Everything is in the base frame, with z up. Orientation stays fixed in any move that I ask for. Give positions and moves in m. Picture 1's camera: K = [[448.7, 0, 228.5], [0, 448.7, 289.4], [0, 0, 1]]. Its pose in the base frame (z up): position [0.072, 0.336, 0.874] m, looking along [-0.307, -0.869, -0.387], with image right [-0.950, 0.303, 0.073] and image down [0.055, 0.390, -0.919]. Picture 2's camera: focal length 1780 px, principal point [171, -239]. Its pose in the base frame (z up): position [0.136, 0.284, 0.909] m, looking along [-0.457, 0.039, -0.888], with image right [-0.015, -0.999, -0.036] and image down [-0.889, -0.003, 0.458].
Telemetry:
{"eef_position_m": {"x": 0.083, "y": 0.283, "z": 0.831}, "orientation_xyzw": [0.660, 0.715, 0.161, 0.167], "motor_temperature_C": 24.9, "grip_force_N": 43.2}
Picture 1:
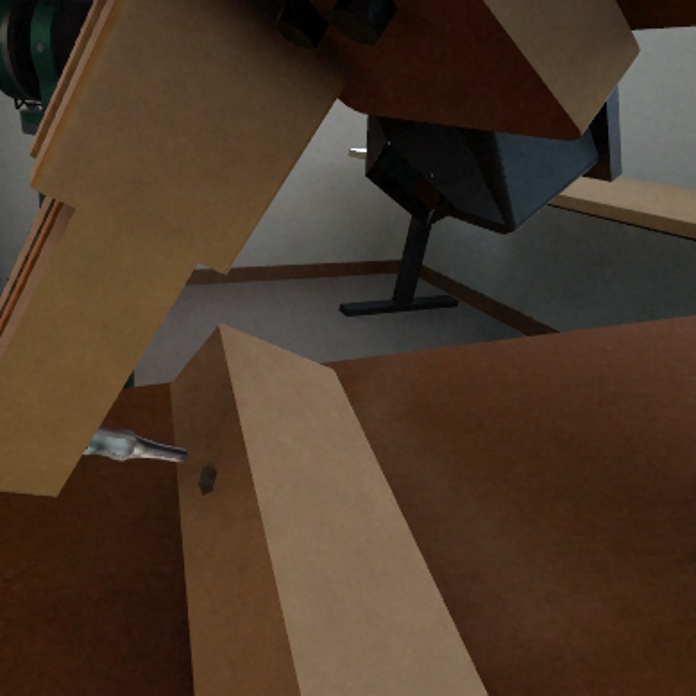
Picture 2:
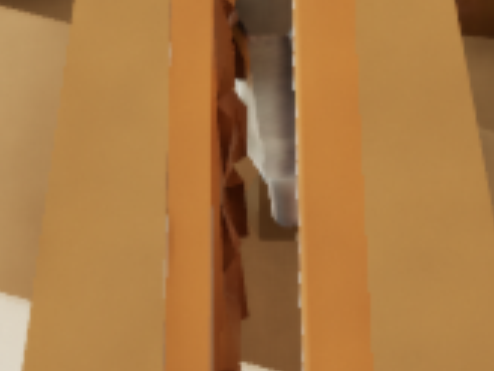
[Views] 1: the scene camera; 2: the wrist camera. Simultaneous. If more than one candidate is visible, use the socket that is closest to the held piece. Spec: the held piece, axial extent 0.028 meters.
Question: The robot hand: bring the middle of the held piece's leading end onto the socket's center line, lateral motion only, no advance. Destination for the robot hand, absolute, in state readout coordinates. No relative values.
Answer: {"x": 0.084, "y": 0.283, "z": 0.828}
